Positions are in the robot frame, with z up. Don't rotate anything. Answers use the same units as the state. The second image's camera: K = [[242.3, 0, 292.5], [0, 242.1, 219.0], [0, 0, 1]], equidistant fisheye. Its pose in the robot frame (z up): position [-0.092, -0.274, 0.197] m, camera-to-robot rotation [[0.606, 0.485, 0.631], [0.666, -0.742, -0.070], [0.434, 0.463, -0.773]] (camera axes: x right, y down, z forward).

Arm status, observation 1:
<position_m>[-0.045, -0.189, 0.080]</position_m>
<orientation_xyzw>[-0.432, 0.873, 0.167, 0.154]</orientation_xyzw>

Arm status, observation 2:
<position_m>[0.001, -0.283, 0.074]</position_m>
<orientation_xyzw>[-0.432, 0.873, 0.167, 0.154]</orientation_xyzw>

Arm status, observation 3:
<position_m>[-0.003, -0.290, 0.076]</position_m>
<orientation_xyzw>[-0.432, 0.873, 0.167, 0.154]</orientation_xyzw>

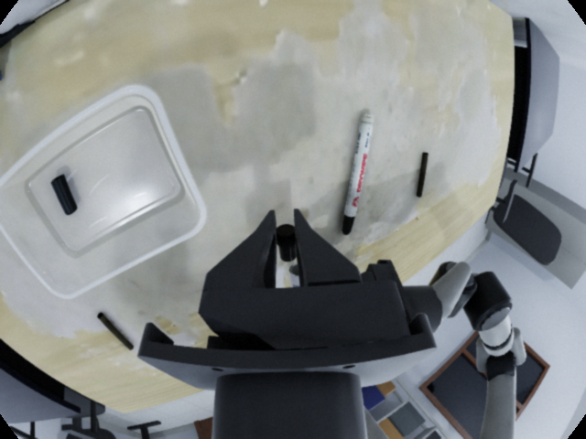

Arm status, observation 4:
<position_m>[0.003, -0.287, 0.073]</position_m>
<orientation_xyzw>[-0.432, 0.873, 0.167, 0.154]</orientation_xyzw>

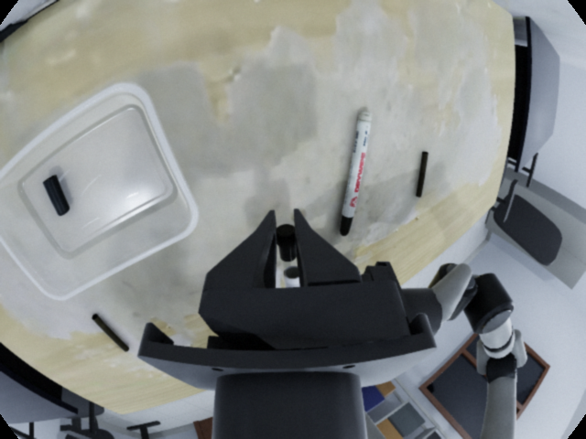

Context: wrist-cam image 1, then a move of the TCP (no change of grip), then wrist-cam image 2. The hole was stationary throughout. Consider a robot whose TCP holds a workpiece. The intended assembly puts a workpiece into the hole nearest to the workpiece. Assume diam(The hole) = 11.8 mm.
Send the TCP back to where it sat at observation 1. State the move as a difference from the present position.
[-0.048, 0.098, 0.007]

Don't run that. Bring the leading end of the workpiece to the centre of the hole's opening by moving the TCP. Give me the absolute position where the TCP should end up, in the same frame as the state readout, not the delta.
[0.017, -0.296, 0.074]

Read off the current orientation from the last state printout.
[-0.432, 0.873, 0.167, 0.154]
